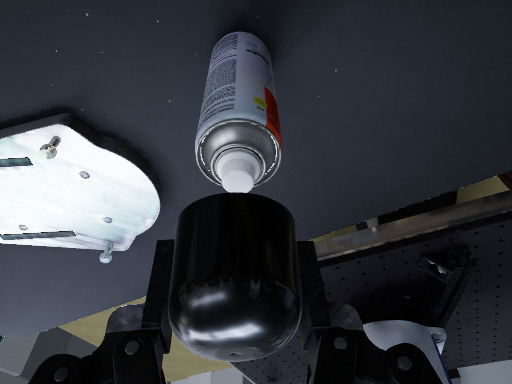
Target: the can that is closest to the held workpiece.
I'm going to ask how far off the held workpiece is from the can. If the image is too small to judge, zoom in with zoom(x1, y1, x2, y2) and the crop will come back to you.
zoom(110, 104, 390, 384)
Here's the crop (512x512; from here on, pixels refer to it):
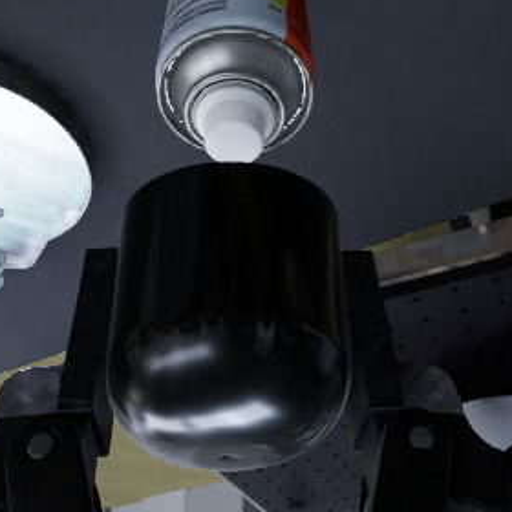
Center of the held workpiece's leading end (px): (230, 230)
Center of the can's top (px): (234, 145)
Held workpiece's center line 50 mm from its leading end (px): (229, 444)
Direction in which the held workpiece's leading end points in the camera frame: [-0.03, -0.77, 0.64]
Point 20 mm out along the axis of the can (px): (233, 194)
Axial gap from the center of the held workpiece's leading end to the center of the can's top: 37.8 mm
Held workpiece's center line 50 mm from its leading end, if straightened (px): (225, 431)
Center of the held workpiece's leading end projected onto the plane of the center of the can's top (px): (233, 130)
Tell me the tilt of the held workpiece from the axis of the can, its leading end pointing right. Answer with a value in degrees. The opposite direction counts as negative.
-1
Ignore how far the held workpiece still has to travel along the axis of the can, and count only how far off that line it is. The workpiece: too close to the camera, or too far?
Too close
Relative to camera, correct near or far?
Far
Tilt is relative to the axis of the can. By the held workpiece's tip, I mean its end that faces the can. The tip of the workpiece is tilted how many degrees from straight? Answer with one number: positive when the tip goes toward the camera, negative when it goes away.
+8°
